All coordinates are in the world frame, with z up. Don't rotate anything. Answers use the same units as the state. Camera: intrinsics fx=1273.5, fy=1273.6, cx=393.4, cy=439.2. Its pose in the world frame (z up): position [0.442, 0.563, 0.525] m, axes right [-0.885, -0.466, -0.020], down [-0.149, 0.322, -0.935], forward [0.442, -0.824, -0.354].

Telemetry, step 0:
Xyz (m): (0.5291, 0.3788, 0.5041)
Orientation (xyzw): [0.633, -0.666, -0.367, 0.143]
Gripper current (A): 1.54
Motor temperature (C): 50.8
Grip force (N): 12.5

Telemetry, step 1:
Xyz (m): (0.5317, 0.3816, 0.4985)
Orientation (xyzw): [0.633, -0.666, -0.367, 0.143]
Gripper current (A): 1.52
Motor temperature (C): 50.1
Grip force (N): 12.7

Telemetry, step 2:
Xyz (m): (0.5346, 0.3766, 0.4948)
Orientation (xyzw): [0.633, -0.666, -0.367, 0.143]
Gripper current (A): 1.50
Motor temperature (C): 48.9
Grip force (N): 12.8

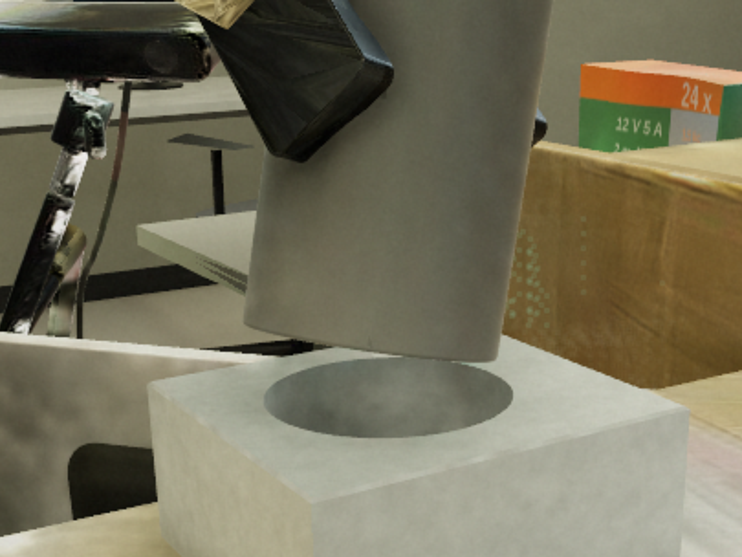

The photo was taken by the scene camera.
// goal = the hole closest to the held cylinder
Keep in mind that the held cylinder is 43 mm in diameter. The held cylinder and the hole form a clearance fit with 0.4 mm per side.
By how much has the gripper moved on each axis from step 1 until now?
(0.0029, -0.0050, -0.0037)
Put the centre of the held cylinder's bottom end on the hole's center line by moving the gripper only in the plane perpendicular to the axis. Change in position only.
(0.0004, -0.0068, 0.0000)
